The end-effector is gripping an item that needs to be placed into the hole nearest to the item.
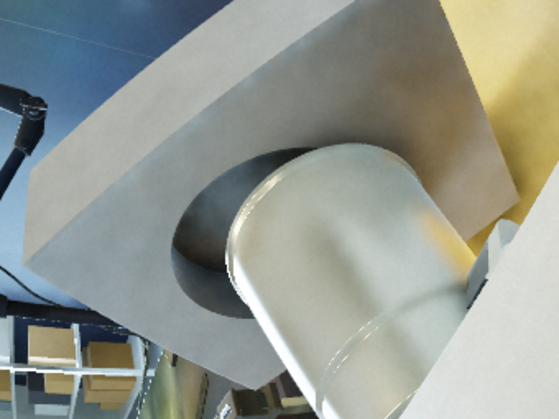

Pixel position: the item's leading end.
(330, 238)
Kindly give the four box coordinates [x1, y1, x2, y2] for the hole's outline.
[170, 147, 386, 318]
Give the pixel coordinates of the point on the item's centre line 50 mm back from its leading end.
(414, 360)
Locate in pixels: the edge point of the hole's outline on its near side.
(240, 163)
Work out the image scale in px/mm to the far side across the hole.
2.3
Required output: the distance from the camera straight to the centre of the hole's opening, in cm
16.2 cm
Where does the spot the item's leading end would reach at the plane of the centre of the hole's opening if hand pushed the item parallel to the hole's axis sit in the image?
(325, 230)
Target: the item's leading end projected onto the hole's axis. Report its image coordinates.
(288, 252)
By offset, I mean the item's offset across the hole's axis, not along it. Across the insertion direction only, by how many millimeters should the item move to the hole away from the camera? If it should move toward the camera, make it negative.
-3.0 mm
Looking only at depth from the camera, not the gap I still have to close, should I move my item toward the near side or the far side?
Toward the near side.
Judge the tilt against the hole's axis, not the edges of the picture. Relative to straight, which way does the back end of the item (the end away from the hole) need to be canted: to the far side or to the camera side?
Far side
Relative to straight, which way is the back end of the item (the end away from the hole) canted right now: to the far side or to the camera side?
Camera side
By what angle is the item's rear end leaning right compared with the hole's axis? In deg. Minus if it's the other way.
2.6
